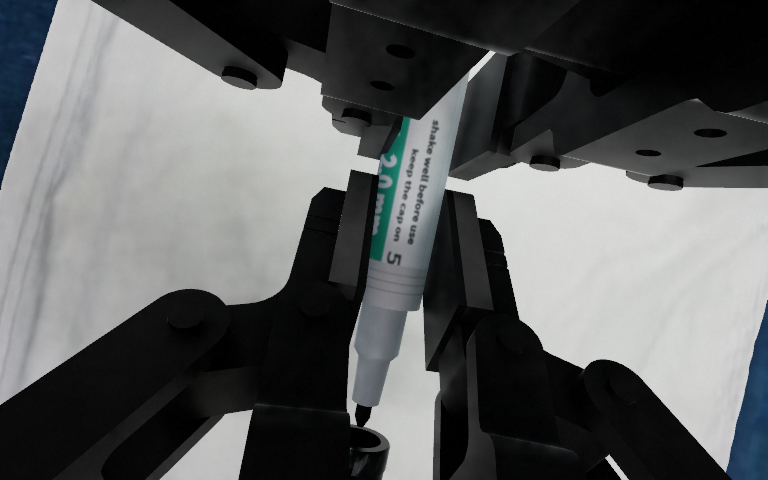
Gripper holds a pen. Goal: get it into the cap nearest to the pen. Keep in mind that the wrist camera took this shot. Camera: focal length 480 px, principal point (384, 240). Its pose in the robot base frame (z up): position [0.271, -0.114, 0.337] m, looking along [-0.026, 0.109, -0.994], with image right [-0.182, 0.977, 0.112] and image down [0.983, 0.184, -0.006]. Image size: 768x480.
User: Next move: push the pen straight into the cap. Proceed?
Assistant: No. Tilt the pen's back end 5.5° away from the camera, pivoting on its leading end. Move the pen 1.6 mm towards the camera. Then push it straight in.
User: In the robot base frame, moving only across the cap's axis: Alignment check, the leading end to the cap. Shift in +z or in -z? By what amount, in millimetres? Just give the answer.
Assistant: +z, 1.6 mm
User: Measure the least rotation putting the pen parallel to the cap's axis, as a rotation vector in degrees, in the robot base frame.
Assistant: [0, -5, -1]
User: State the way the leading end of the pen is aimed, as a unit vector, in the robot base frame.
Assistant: [1.00, -0.01, -0.10]
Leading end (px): (360, 426)
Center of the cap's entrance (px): (357, 437)
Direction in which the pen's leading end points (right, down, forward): [-0.20, 0.98, 0.07]
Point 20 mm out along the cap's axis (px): (374, 355)
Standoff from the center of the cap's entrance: 2.1 mm
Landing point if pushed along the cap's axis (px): (358, 434)
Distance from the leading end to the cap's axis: 1.6 mm
